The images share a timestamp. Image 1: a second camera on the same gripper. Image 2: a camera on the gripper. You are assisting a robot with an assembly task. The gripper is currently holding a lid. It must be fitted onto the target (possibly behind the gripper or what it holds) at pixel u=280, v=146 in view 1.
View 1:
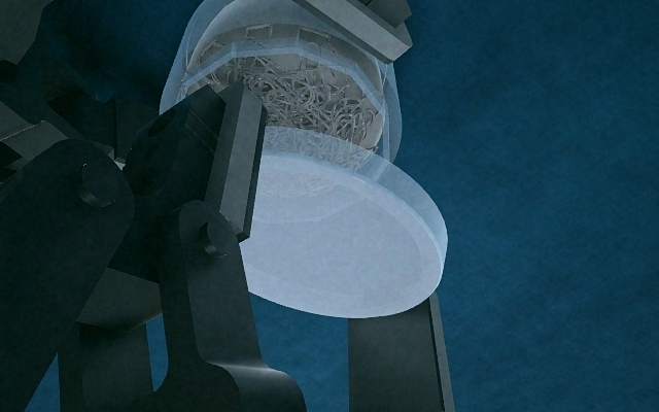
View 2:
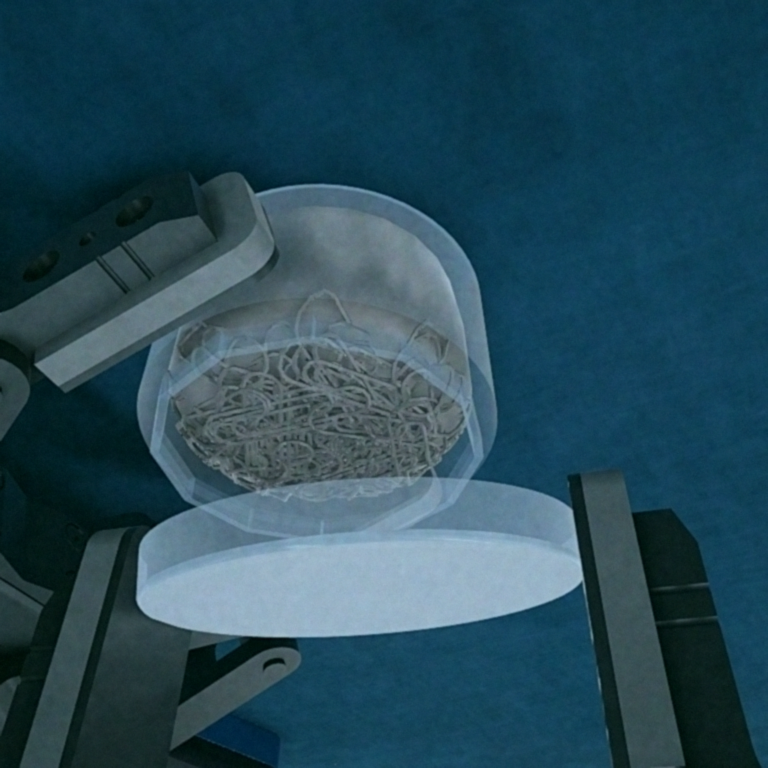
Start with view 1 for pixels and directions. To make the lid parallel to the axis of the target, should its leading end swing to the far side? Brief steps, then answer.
Leading end at (310, 222)
10 mm back along its center line: (298, 260)
If it were straight, that would be at (309, 256)
The difference has a component of 5.9 px to the far side
At about 3.15 px/mm, that's 5.9 / 3.15 = 1.9 mm
Its tail end leans asin(1.9 / 10) = 11° that way, so its leading end points to the near side
Answer: Yes
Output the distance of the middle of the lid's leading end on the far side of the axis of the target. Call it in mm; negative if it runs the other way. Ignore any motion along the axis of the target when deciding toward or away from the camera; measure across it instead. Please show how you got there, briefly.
View 1: leading end at (310, 222), target at (280, 146)
View 2: leading end at (361, 549), target at (317, 454)
Let g be the gap along the axis, d the offset away from view 1's camera, and s the offset to the right in view 1
s ≈ 8.1 mm
In view 1 it looks 16.1 mm out along the axis: 0.63 g + 0.78 d - 0.03 s = 16.1
In view 2 it looks 6.9 mm across the axis (right is positive): 0.93 d + 0.36 s = 6.9
Solving: g = 20.6 mm, d = 4.3 mm
Answer: +4.3
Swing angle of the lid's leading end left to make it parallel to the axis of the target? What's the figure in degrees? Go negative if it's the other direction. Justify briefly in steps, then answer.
Leading end at (310, 222)
10 mm back along its center line: (298, 260)
If it were straight, that would be at (309, 256)
The difference has a component of 10.9 px left
At about 4.74 px/mm, that's 10.9 / 4.74 = 2.3 mm
Its tail end leans asin(2.3 / 10) = 13° that way, so its leading end points right
Answer: +13
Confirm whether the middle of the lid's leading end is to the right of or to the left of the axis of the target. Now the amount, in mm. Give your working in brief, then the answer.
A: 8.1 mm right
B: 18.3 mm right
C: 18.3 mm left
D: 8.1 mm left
Leading end at (310, 222), target at (280, 146)
Gap along the axis ≈ 20.8 mm
Pushed straight on, it lands at (312, 162)
Its miss has a component of 33.4 px right
Scale that way ≈ 4.14 px/mm
Offset = 33.4 / 4.14 = 8.1 mm
Answer: A
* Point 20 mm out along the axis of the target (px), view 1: (275, 204)
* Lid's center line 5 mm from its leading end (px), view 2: (363, 584)
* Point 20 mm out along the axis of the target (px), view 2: (310, 563)
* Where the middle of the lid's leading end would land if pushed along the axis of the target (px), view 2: (363, 433)
